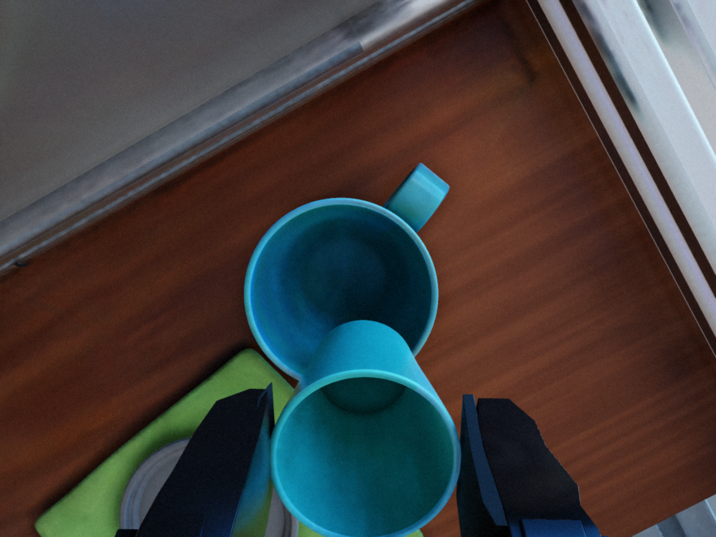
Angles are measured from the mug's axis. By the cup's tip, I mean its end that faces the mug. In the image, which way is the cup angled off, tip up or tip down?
Tip up
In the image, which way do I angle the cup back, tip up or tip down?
Tip down
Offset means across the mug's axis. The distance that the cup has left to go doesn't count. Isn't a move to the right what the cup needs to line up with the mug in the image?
No
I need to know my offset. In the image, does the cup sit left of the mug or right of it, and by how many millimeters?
Right of it, 6.6 mm
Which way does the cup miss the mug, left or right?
right
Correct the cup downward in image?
No
